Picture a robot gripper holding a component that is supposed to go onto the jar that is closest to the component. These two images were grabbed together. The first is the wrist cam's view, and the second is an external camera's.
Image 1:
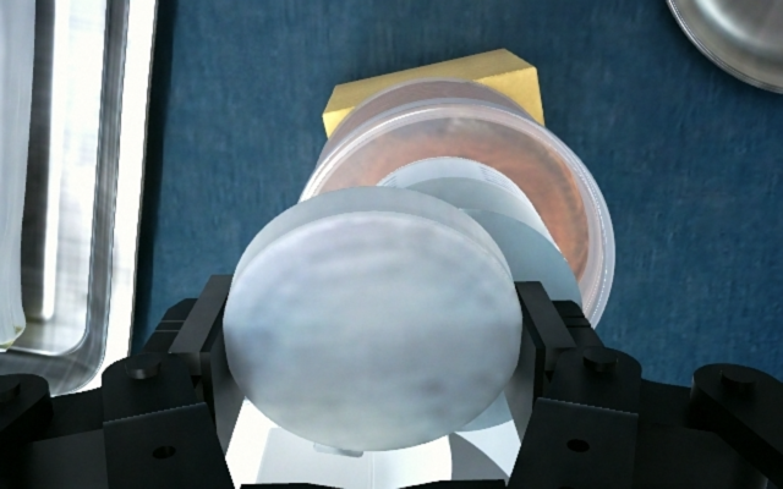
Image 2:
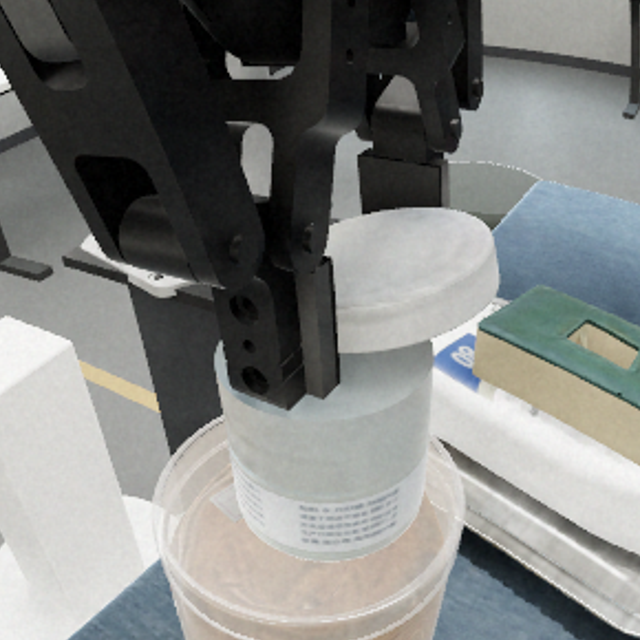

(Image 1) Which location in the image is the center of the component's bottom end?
(373, 311)
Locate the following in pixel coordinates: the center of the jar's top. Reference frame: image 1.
(459, 326)
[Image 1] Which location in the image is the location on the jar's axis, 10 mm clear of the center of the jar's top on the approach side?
(464, 350)
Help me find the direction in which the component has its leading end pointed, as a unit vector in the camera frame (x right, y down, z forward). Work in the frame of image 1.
[-0.03, -0.52, 0.85]
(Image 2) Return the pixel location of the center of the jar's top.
(323, 347)
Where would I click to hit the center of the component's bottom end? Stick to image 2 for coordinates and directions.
(385, 292)
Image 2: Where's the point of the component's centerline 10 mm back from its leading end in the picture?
(375, 251)
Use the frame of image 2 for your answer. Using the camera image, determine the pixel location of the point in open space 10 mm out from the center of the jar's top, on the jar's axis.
(320, 308)
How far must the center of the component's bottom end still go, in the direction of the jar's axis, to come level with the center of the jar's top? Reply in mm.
7.0 mm
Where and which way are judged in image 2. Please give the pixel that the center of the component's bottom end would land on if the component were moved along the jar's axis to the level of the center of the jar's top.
(385, 319)
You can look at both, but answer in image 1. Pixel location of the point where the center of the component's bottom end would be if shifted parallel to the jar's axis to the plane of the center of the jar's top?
(373, 296)
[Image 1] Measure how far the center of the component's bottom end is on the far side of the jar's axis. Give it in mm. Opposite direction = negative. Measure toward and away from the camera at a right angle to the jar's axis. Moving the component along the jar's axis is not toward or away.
-8.2
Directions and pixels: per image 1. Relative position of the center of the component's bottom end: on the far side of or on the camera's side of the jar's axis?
camera's side
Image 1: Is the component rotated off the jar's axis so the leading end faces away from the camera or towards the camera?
towards
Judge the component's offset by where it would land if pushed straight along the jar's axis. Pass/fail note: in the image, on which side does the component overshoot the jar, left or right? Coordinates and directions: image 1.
Left
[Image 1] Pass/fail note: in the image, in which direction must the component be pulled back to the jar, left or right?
Right
